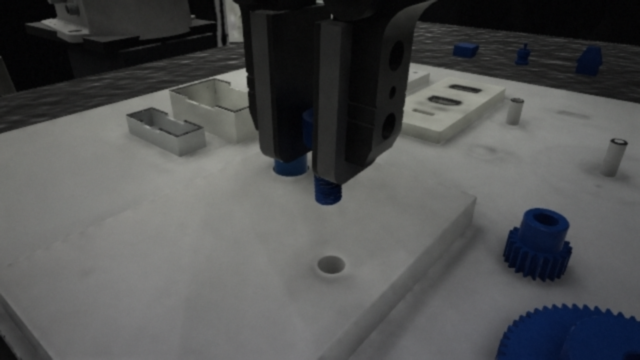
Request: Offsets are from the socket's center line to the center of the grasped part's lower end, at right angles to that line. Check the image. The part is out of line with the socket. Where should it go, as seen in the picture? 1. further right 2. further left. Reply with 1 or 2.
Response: 1
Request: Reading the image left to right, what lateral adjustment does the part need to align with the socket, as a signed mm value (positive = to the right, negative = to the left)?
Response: +1 mm
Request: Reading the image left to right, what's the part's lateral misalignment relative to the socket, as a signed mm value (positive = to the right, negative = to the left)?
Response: -1 mm
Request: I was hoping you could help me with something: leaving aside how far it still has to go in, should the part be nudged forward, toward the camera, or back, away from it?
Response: back
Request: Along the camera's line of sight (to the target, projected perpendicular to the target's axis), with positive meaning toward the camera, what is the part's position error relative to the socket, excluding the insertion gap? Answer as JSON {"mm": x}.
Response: {"mm": 5}
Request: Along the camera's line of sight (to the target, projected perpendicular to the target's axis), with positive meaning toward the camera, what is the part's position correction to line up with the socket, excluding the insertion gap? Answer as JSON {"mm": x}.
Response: {"mm": -5}
